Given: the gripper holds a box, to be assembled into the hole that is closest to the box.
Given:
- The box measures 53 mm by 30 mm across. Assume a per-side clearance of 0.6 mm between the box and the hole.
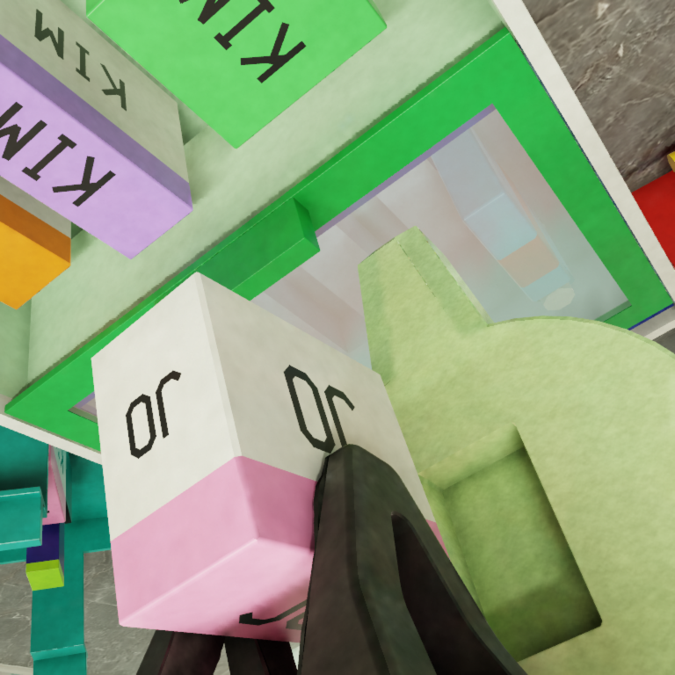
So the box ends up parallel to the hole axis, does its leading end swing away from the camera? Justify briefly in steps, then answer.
Leading end at (364, 502)
50 mm back along its center line: (202, 448)
If it were straight, that would be at (208, 425)
The difference has a component of 5.4 px towards the camera
At about 3.64 px/mm, that's 5.4 / 3.64 = 1.5 mm
Its back end leans asin(1.5 / 50) = 2° that way, so its leading end points away from the camera
So: No

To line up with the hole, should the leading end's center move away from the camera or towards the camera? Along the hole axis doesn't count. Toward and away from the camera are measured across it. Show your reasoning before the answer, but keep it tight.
Leading end at (364, 502), hole at (498, 541)
Gap along the axis ≈ 36.6 mm
Pushed straight in, it lands at (443, 542)
Its miss has a component of 48.9 px away from the camera
Scale that way ≈ 3.6 px/mm
Offset = 48.9 / 3.6 = 13.6 mm
So: Towards

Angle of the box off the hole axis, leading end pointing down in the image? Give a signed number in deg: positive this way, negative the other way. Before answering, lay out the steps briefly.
Leading end at (364, 502)
50 mm back along its center line: (202, 448)
If it were straight, that would be at (208, 425)
The difference has a component of 23.1 px down in the image
At about 5.78 px/mm, that's 23.1 / 5.78 = 4.0 mm
Its back end leans asin(4.0 / 50) = 5° that way, so its leading end points up in the image
So: -5

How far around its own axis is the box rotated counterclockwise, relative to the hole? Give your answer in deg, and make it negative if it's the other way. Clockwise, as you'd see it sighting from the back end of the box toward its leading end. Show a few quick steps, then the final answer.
Across its leading end, its midline runs from (332, 405) to (402, 619)
Matched to the hole, that would run from (333, 404) to (400, 620)
So it's rolled about 1° counterclockwise
So: +1

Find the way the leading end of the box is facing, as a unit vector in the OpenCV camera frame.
[0.59, 0.35, 0.73]
